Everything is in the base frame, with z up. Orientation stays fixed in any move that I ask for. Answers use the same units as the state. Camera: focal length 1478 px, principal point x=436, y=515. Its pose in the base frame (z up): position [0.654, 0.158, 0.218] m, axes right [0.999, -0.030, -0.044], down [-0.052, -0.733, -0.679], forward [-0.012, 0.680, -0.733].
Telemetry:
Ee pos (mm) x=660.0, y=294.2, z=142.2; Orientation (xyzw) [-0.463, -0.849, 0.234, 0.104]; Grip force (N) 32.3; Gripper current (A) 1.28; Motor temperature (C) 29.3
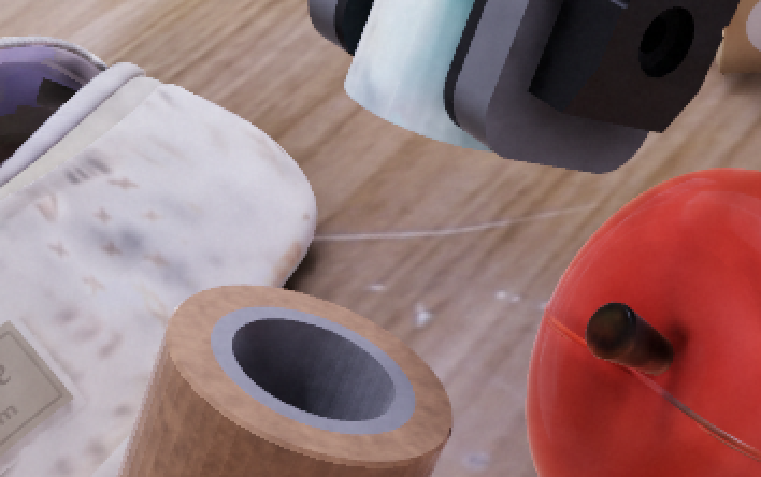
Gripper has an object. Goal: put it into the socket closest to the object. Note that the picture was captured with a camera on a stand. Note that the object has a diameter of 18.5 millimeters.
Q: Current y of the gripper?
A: 294.2
